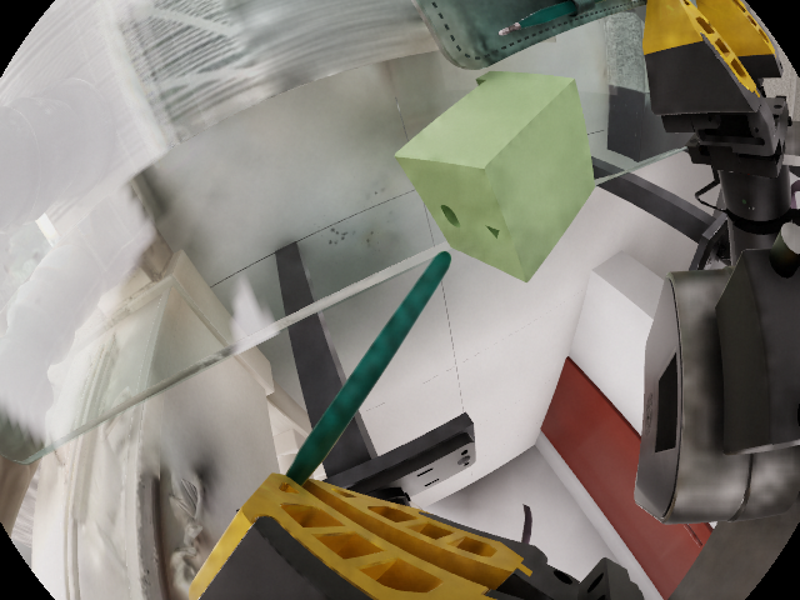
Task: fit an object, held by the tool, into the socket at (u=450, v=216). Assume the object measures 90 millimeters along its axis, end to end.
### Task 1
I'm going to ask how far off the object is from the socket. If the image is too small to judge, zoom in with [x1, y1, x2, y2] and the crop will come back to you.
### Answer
[310, 180, 490, 360]
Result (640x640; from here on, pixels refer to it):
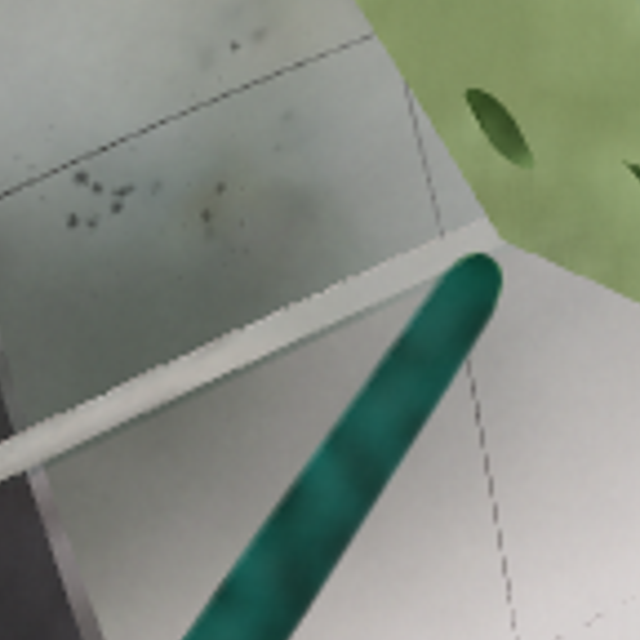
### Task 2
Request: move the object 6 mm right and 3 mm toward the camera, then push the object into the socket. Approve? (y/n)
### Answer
No. That move goes the wrong way. Swing the object's tail end 8 degrees left, pivoting on its leading end. Shift the object 6 mm left and 3 mm toward the camera. Then slide it straight in.
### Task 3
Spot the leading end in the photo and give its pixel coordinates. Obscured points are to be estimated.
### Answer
(488, 261)
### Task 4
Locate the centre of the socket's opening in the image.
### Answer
(500, 129)
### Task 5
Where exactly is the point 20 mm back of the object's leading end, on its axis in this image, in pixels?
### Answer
(335, 494)
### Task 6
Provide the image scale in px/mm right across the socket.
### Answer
14.0
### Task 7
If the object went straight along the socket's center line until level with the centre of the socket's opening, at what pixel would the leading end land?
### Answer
(549, 194)
